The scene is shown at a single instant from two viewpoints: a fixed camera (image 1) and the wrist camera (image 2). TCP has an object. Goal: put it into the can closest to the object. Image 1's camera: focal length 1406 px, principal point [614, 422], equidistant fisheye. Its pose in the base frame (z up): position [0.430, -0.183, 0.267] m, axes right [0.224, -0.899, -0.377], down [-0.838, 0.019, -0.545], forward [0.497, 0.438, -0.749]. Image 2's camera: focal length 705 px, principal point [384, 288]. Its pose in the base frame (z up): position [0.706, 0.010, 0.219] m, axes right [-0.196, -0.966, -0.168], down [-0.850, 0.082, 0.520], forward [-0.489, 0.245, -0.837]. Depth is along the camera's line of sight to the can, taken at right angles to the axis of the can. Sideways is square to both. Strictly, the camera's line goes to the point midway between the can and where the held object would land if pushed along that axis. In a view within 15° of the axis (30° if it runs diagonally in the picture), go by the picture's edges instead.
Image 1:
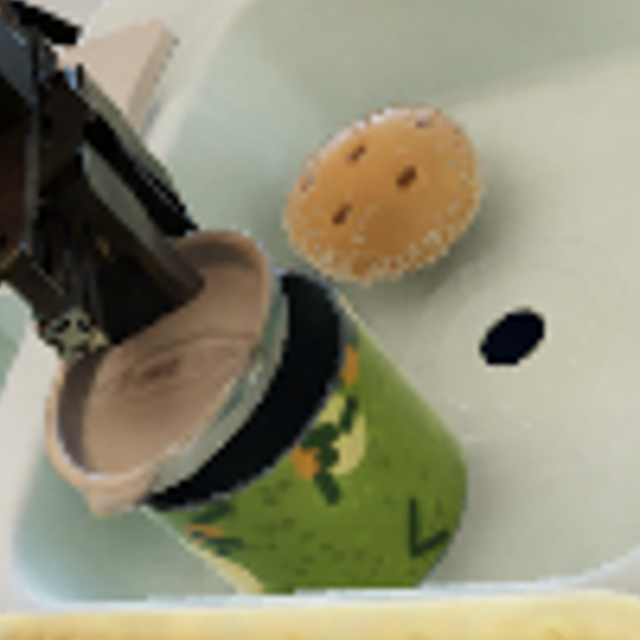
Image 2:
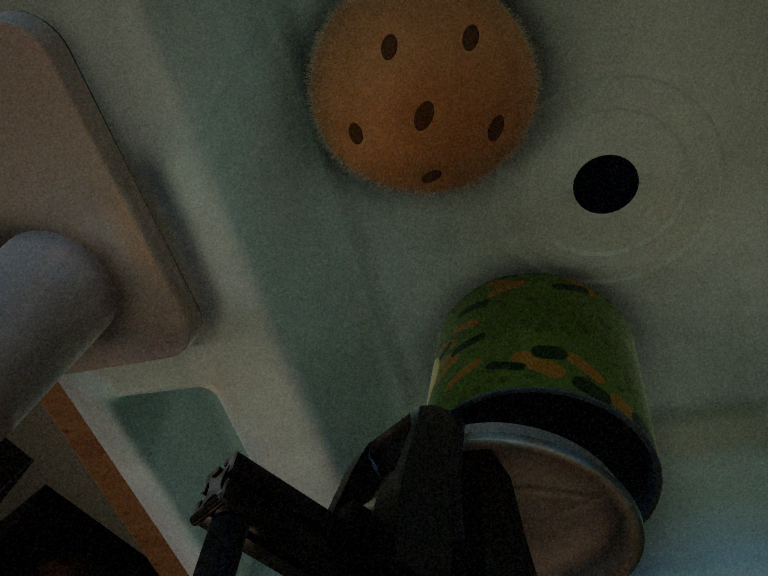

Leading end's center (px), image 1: [179, 376]
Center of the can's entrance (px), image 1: [222, 384]
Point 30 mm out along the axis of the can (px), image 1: [140, 300]
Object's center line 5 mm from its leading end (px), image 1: [164, 363]
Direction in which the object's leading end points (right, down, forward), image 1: [0.43, 0.51, 0.74]
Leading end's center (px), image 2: [508, 505]
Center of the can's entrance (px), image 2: [535, 481]
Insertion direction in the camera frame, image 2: [0.17, -0.52, 0.84]
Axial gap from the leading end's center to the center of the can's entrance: 6 mm
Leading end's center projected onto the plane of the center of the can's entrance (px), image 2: [509, 487]
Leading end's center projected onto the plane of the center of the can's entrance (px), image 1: [195, 392]
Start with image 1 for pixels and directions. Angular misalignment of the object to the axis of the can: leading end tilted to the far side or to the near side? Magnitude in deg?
Near side, 1 degree
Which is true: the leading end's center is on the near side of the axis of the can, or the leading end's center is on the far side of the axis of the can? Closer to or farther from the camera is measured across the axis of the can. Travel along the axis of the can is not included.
Far side
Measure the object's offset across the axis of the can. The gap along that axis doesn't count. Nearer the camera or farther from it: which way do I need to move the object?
Nearer the camera.
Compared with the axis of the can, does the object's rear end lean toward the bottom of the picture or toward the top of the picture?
Down
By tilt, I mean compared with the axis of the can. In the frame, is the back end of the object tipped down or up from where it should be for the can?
down
